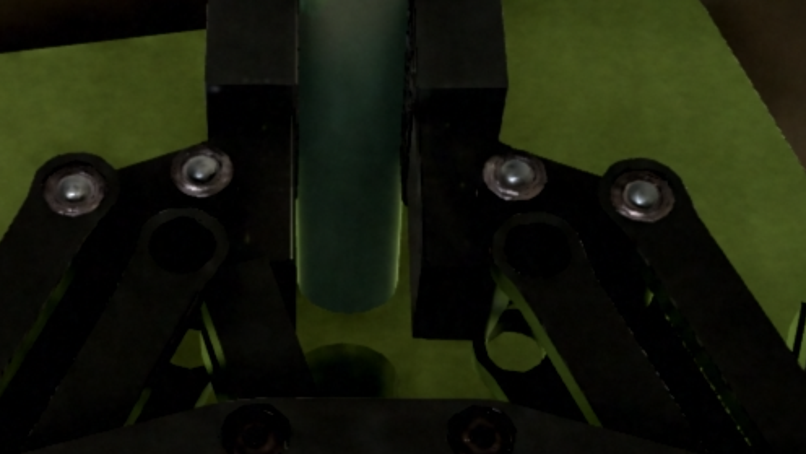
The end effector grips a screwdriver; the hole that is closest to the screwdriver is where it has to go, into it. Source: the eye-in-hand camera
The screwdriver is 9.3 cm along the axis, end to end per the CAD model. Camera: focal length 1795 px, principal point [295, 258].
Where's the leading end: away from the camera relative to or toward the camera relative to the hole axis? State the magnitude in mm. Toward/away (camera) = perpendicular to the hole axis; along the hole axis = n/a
Away, 0.7 mm
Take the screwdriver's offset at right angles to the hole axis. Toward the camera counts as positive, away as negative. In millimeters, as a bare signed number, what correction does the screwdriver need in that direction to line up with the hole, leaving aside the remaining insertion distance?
0.7
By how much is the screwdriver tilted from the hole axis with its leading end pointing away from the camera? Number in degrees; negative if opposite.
-5
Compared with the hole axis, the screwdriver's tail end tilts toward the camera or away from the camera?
Away
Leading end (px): [347, 289]
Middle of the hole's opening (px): [344, 382]
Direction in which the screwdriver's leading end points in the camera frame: [0.00, 0.78, 0.62]
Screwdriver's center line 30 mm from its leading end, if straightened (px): [353, 48]
